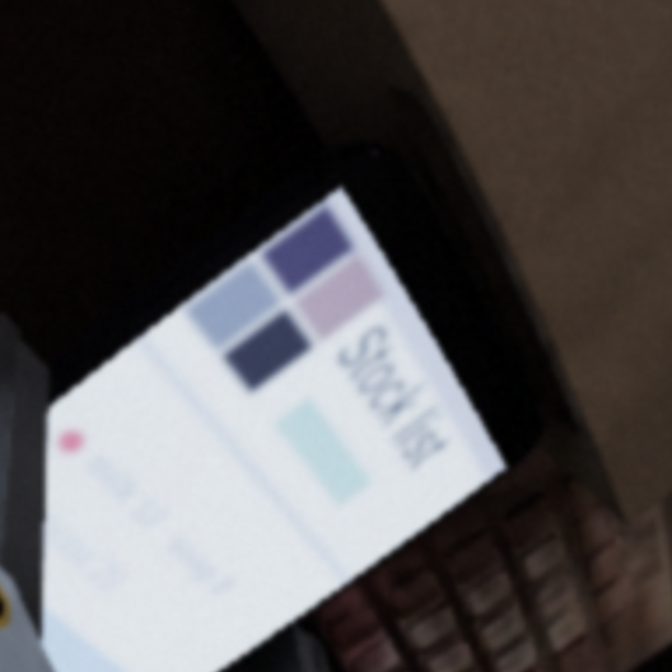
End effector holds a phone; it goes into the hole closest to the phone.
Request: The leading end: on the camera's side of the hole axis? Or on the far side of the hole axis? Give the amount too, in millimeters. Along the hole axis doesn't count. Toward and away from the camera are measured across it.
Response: far side, 8.2 mm

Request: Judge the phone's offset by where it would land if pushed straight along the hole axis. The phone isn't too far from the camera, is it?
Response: Yes, it is.

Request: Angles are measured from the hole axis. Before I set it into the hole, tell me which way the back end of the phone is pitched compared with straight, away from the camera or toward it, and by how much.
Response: Away from the camera by 3°

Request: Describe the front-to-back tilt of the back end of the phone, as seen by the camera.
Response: Leaning away from the camera

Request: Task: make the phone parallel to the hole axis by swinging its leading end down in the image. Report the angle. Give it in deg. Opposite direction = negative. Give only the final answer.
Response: -1
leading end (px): (478, 292)
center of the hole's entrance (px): (499, 278)
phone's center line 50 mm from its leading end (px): (243, 465)
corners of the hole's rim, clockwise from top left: (383, 82), (419, 94), (583, 440), (551, 413)
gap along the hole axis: 2.1 mm
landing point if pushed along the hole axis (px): (487, 284)
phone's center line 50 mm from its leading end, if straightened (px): (246, 471)
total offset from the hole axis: 8.2 mm
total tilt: 3°
